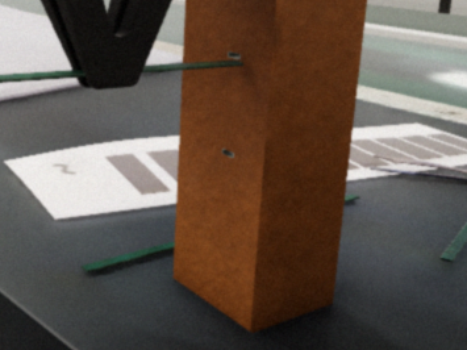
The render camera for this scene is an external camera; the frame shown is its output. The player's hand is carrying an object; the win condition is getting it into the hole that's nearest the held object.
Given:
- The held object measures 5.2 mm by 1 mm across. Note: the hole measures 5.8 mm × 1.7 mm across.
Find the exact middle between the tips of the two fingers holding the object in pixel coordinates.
x=108, y=87
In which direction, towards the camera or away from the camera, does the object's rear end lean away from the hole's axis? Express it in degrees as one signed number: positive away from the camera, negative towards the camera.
0
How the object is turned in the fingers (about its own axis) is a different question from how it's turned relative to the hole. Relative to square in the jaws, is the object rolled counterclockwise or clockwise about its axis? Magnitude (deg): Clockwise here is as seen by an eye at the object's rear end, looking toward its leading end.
Can't tell exactly from this view: somewhere between 13° clockwise and 18° counterclockwise. A closer look or another angle would help.
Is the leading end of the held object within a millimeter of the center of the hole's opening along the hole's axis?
Yes
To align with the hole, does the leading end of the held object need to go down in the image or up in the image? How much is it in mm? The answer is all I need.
Up, 2.4 mm
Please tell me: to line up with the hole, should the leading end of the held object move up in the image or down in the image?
Up
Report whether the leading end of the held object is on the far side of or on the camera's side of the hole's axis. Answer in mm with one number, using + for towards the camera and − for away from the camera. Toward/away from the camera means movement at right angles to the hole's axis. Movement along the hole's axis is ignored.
2.7
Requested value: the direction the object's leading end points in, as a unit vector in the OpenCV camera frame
[0.80, -0.12, 0.59]
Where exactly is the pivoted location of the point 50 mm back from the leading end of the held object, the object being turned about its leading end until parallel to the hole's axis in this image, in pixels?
x=102, y=72
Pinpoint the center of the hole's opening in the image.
x=234, y=55
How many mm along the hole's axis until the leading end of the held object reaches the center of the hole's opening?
0.6 mm
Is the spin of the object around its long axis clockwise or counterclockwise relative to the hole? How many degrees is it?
Hard to tell from this view: probably between 22° clockwise and 10° counterclockwise. A closer look or another angle would help.
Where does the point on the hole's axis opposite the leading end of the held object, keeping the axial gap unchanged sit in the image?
x=232, y=55
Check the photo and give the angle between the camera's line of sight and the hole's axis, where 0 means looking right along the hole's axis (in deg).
51°
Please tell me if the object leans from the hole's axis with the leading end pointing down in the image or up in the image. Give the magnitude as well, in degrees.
0°
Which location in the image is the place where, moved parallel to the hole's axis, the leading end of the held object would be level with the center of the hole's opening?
x=239, y=62
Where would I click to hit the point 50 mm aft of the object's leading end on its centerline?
x=102, y=71
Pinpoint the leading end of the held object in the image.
x=238, y=62
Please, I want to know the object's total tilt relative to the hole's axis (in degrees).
0°
